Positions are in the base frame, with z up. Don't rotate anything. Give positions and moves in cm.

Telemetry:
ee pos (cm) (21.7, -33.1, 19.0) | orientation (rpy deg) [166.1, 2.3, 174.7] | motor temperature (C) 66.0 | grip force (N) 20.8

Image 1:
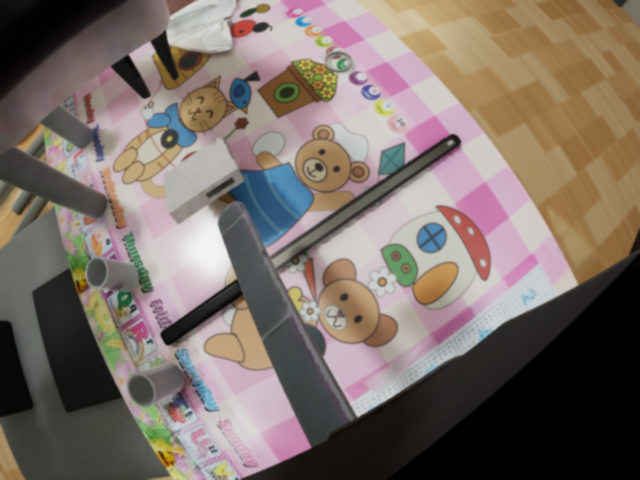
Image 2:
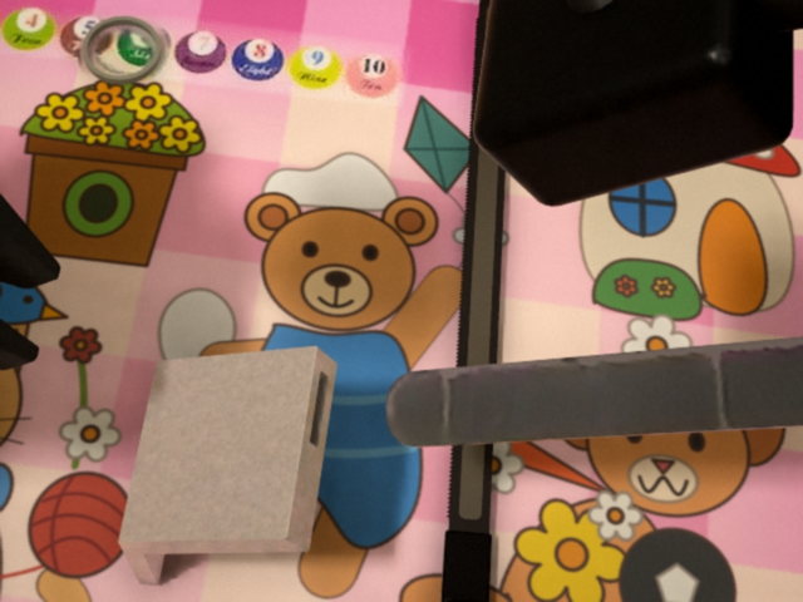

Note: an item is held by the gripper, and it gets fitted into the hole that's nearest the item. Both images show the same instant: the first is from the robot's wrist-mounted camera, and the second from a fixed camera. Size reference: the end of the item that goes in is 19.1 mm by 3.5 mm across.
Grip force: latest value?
20.8 N
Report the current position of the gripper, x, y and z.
(21.7, -33.1, 19.0)
